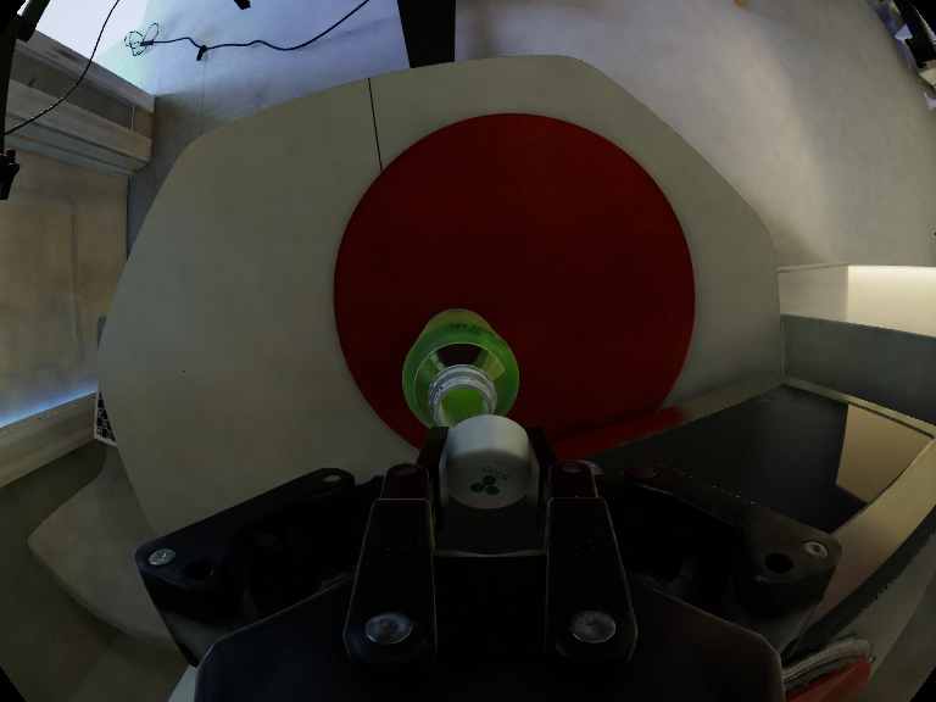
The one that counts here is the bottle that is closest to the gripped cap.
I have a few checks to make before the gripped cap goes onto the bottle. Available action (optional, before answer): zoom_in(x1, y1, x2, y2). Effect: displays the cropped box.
zoom_in(360, 310, 550, 500)
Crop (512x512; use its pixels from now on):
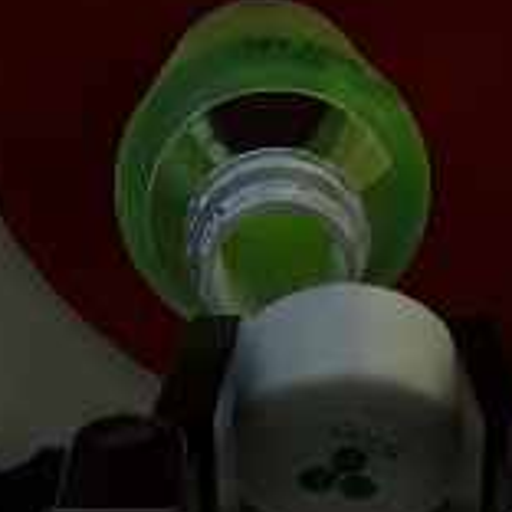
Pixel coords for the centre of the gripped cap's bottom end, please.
(345, 368)
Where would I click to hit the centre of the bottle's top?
(280, 276)
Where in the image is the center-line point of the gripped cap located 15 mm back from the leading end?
(346, 450)
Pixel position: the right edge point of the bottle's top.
(359, 263)
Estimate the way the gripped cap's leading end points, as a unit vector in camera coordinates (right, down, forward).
[0.03, -0.47, 0.88]
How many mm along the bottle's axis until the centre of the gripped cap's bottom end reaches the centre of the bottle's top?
28.2 mm
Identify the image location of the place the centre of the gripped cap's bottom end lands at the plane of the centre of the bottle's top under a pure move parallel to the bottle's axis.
(329, 298)
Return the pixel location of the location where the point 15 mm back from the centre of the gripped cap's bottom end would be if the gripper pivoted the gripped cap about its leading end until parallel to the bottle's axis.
(356, 417)
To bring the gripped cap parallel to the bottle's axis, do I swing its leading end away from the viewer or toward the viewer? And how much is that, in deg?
Away, 18.2°
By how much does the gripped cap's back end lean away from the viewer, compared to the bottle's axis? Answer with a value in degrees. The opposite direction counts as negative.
18.2
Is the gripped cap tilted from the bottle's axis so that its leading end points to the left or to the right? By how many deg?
Right, 6.8°
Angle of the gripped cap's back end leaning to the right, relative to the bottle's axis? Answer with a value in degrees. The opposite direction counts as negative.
-6.8
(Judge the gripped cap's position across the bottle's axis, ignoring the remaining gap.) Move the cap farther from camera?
No
